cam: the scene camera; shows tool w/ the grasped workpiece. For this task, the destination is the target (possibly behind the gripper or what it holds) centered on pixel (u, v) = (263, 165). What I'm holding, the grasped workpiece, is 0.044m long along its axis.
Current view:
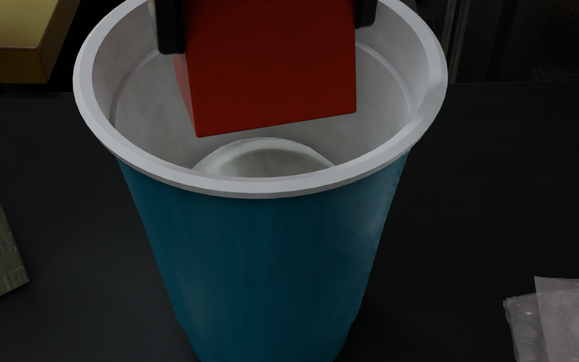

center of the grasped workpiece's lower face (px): [261, 96]
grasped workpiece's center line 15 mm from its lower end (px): [256, 46]
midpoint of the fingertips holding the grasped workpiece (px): [261, 23]
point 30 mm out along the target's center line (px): [261, 89]
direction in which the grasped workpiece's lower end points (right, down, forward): [0.06, 0.88, 0.48]
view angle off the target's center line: 45.9 deg
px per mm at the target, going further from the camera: 2.2
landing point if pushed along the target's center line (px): [262, 162]
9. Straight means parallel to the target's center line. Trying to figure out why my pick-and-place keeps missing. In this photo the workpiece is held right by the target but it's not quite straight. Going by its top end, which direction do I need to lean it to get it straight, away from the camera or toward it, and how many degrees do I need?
Toward the camera, 16.7°
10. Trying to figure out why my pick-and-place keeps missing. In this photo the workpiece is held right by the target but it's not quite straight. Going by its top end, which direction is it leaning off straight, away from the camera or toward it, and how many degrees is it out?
Away from the camera, 16.7°
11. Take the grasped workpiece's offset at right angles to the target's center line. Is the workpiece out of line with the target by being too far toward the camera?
No
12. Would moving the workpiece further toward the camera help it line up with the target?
Yes
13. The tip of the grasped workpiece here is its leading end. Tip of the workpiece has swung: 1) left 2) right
2
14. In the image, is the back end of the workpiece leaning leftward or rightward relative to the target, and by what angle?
Leftward, 3.0°
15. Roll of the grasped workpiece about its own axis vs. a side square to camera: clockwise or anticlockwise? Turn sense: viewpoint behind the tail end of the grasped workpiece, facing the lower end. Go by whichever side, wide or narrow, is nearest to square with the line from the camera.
anticlockwise
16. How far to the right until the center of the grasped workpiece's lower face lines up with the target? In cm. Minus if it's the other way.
+0.02
